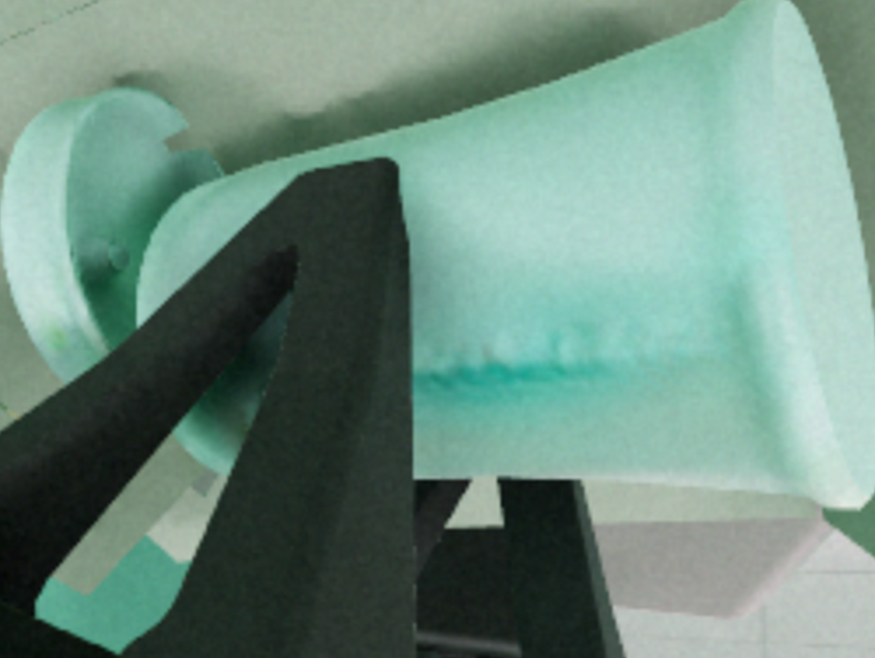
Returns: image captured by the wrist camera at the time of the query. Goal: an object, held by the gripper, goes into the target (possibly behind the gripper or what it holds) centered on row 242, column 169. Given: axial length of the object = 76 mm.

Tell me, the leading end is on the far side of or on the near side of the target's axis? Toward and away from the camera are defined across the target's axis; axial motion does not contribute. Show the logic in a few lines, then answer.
Leading end at (248, 327), target at (169, 242)
Gap along the axis ≈ 9.8 mm
Pushed straight in, it lands at (196, 336)
Its miss has a component of 8.6 px to the far side
Scale that way ≈ 3.34 px/mm
Offset = 8.6 / 3.34 = 2.6 mm
Final answer: Far side

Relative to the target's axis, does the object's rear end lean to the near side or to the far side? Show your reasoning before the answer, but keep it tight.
If it were straight, the object would be seen about 61° from end-on
It's seen about 49° from end-on
Its rear end leans 61 - 49 = 12° to the near side, so its leading end points to the far side
Final answer: Near side

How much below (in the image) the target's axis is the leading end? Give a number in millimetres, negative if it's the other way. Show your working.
Leading end at (248, 327), target at (169, 242)
Gap along the axis ≈ 9.8 mm
Pushed straight in, it lands at (196, 336)
Its miss has a component of 96.9 px toward the bottom of the picture
Scale that way ≈ 6.18 px/mm
Offset = 96.9 / 6.18 = 15.7 mm
Final answer: 15.7

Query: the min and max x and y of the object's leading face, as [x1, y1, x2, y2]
[135, 181, 336, 479]

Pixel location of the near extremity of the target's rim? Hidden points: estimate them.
(72, 252)

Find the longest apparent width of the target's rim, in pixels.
303 px

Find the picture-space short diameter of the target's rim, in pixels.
166 px

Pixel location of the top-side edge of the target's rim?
(139, 94)

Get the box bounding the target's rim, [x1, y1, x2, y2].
[69, 95, 244, 392]

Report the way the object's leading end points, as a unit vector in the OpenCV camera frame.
[-0.73, 0.13, 0.67]

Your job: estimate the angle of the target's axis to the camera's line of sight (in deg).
57°

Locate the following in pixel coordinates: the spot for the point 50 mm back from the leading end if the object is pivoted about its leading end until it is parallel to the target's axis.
(586, 272)

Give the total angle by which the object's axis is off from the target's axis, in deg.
12°
